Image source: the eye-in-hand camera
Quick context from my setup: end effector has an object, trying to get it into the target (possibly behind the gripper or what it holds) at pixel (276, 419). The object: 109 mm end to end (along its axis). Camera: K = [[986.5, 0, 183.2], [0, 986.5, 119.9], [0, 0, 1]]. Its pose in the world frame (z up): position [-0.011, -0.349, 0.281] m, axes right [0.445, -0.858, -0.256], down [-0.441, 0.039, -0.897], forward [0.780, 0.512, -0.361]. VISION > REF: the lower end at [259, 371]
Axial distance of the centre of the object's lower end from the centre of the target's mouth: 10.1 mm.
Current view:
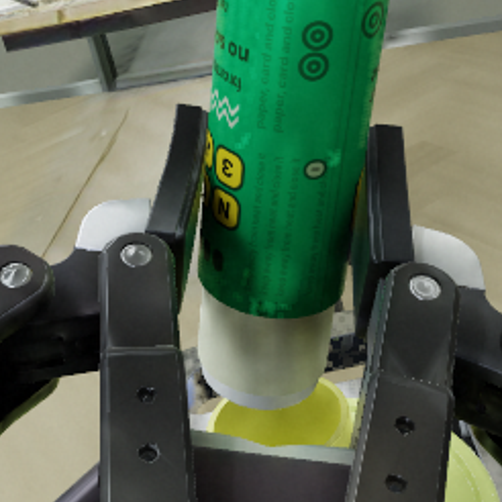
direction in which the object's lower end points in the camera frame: [-0.06, 0.90, 0.43]
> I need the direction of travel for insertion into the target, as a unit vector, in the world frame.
[0.00, 0.00, -1.00]
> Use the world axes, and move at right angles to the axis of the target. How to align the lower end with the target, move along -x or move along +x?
-x
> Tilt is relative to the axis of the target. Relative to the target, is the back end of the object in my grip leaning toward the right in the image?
Yes
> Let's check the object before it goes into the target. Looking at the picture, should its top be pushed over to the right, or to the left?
Left
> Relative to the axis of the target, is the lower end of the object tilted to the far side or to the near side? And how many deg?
far side, 6°
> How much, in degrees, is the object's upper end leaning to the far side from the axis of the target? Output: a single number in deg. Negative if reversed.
-6
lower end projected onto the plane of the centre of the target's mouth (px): [270, 408]
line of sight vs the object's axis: 51°
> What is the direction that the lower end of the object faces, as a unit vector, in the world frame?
[-0.09, 0.31, -0.95]
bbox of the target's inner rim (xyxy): [213, 376, 341, 466]
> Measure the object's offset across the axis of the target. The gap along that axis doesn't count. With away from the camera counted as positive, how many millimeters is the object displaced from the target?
4 mm
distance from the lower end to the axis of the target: 4 mm
